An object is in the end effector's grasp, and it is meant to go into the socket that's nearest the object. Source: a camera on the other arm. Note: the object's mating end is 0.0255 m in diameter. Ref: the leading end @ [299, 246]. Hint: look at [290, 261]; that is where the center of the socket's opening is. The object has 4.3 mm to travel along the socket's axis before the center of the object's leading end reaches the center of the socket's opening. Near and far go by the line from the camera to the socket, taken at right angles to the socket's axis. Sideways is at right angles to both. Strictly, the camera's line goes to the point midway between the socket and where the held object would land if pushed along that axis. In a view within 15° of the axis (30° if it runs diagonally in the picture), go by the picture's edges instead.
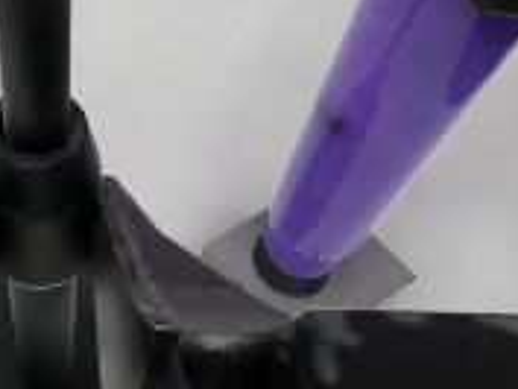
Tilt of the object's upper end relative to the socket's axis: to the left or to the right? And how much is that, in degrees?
0°

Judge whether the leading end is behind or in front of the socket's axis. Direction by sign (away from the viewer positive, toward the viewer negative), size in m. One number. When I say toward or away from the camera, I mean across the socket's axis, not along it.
0.005

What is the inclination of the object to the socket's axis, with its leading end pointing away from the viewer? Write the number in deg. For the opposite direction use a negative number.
0
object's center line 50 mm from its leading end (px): [348, 165]
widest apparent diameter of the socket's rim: 82 px
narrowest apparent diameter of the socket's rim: 64 px
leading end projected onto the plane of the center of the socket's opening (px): [296, 252]
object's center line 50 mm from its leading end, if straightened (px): [349, 164]
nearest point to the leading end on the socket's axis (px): [294, 255]
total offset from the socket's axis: 0.005 m
